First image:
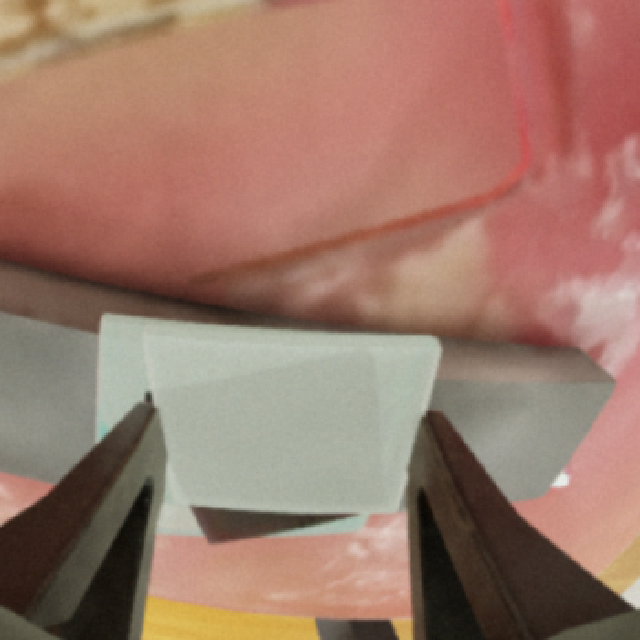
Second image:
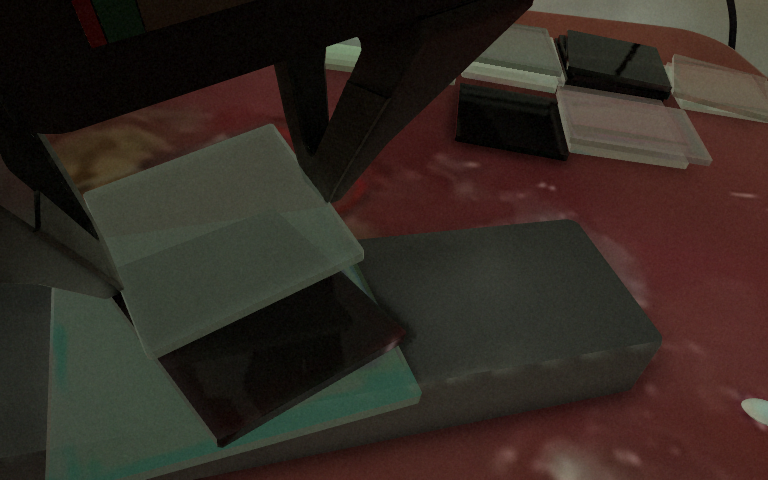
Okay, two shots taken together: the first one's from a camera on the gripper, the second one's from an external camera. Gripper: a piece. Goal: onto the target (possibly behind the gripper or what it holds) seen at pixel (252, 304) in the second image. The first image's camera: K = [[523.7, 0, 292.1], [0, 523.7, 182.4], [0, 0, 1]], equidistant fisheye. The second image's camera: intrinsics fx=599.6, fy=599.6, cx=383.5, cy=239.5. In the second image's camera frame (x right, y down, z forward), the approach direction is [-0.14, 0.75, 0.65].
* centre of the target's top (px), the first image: [281, 467]
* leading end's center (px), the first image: [288, 433]
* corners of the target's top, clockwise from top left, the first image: [142, 401], [375, 350], [387, 507], [208, 548]
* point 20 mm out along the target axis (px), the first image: [297, 532]
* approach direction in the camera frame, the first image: [-0.18, -0.27, 0.95]
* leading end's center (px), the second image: [221, 229]
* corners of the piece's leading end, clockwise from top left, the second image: [86, 201], [273, 130], [365, 259], [149, 361]
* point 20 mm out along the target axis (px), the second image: [251, 241]
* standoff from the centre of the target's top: 8.2 mm
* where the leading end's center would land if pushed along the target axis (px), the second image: [222, 253]
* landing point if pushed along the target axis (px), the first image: [281, 408]

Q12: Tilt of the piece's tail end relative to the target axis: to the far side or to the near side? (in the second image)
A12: near side

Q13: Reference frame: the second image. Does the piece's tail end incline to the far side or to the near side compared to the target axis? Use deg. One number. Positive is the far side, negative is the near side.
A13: -10

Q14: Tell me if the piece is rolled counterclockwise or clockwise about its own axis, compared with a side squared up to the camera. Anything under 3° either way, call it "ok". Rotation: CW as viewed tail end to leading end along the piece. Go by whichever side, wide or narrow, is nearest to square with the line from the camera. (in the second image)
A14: counterclockwise

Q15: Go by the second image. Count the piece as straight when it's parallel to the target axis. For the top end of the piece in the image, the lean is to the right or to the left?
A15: left

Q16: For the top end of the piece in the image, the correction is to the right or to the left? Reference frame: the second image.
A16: right

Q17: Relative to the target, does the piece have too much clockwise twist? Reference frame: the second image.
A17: Yes.

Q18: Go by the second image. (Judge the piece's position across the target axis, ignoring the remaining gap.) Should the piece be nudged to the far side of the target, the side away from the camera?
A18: No

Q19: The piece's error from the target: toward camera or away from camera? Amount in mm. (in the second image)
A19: Away from camera, 17.9 mm.
